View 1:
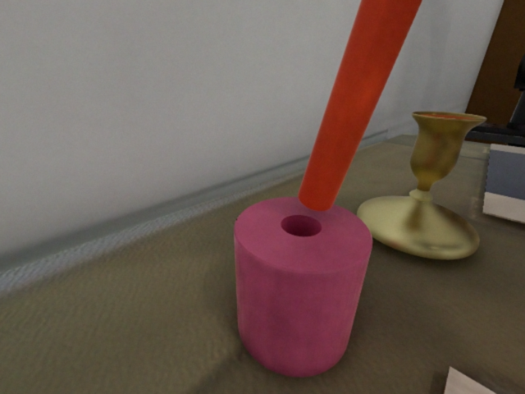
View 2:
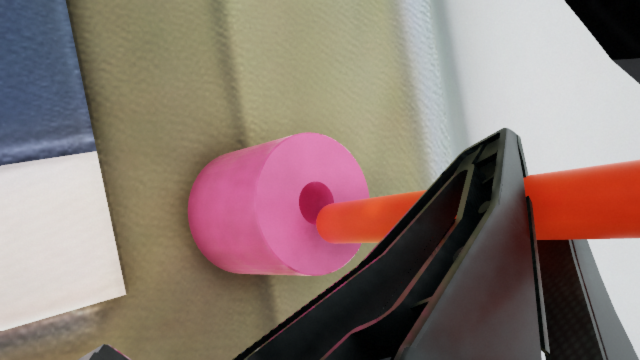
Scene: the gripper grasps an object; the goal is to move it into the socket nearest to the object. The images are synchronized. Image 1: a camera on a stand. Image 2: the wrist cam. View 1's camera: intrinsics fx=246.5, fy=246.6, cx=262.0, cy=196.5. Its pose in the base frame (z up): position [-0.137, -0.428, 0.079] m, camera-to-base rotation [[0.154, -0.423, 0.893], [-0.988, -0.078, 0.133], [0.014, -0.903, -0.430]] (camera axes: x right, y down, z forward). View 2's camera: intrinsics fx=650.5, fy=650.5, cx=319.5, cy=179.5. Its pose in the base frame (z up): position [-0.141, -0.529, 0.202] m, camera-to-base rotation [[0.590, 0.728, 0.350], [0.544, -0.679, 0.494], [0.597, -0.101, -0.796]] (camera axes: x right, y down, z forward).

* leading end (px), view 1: [314, 200]
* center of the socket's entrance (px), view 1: [301, 225]
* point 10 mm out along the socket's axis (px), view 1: [303, 199]
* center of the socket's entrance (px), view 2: [316, 203]
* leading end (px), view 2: [333, 223]
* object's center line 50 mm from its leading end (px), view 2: [415, 216]
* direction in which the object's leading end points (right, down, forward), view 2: [-0.38, 0.09, 0.92]
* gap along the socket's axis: 6.9 mm
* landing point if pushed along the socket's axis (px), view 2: [320, 224]
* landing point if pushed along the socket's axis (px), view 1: [312, 217]
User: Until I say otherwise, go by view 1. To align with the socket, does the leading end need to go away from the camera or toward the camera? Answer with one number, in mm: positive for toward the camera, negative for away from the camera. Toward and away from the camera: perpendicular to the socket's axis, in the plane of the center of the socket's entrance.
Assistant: 5.9
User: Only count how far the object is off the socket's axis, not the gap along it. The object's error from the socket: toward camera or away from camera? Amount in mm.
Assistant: Away from camera, 5.9 mm.
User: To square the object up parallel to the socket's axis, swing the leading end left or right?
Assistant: right
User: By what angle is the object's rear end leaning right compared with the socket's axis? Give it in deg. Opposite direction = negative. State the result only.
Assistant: 11
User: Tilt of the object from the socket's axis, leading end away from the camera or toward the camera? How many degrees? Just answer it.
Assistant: away, 9°
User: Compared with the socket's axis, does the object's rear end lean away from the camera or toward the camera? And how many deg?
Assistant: toward, 9°
